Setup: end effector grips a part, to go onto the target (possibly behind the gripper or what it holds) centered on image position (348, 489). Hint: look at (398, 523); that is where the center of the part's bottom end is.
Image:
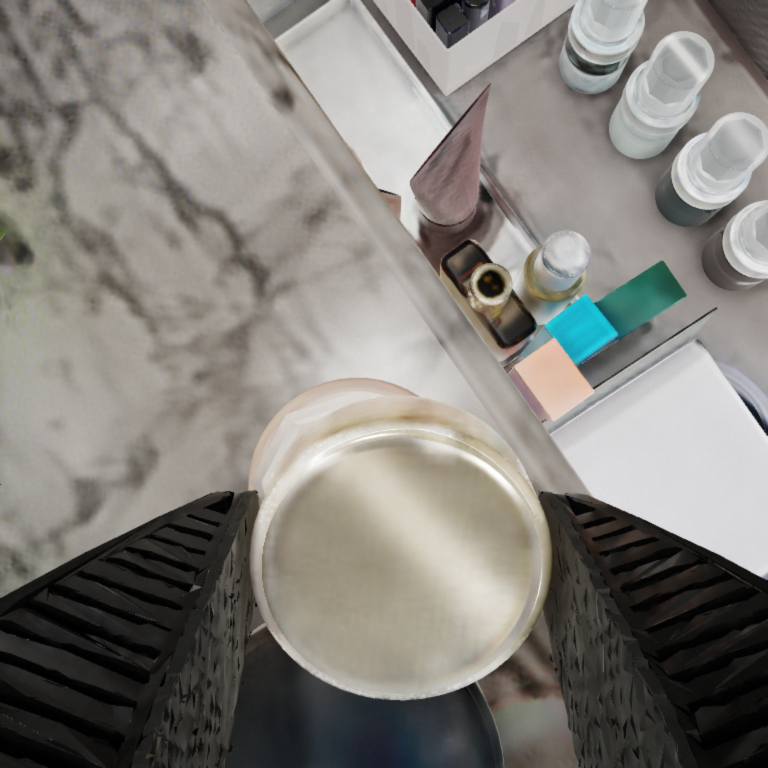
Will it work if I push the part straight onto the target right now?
Not yet. Swing the part's tail end 3° left and 19° up in the image, pivoting on its leading end. Shift the part 8 mm left and 4 mm up in the image. Then guide it straight on.
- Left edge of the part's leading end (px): (262, 526)
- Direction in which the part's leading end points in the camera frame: [-0.01, -0.25, 0.97]
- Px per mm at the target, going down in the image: 6.9
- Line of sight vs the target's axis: 6°
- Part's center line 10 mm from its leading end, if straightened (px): (395, 530)
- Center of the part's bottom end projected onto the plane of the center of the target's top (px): (403, 515)
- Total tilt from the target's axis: 20°
